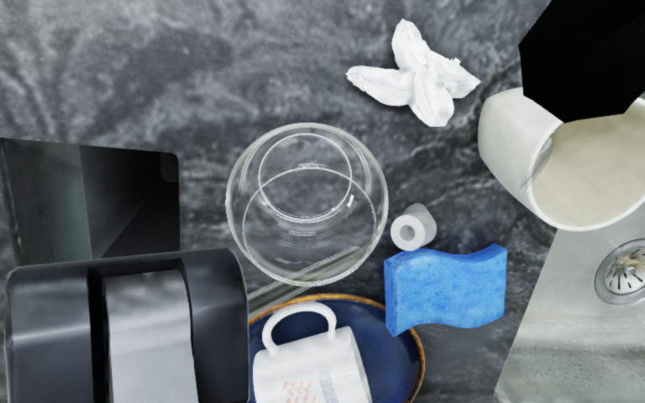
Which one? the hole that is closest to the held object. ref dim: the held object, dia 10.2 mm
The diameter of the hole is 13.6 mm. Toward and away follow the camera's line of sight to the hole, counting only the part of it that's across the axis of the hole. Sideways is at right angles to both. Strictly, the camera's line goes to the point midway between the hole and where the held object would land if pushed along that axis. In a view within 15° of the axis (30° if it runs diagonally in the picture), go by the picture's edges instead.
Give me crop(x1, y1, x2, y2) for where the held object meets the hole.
crop(310, 160, 460, 310)
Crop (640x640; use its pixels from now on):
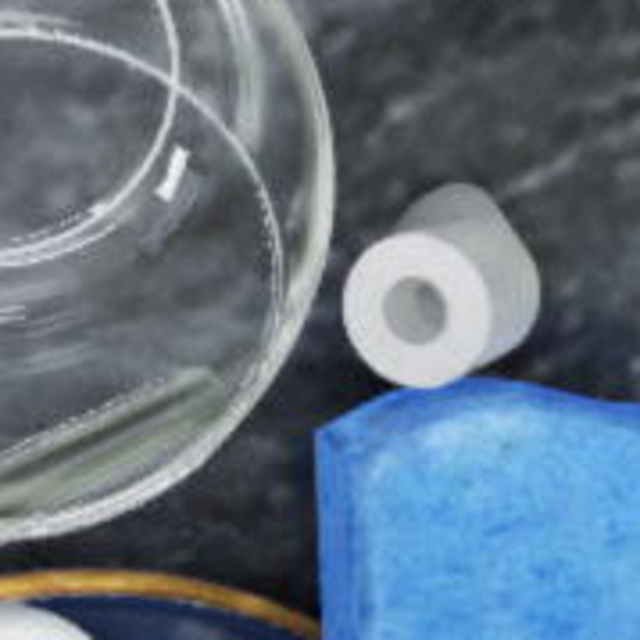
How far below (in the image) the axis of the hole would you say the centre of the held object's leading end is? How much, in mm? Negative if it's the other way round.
0
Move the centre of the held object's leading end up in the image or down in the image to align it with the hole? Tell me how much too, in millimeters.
0 mm
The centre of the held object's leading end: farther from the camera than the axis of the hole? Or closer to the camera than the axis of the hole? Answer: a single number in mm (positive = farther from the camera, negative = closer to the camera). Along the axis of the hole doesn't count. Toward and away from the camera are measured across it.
-2
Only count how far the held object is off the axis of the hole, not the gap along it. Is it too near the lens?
Yes
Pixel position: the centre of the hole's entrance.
(414, 311)
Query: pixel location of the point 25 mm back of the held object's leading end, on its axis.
(120, 438)
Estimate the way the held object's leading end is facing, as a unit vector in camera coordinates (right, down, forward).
[0.52, -0.12, 0.85]
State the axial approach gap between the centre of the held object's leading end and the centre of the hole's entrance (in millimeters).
94
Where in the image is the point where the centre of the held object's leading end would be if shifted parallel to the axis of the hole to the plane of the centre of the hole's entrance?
(422, 306)
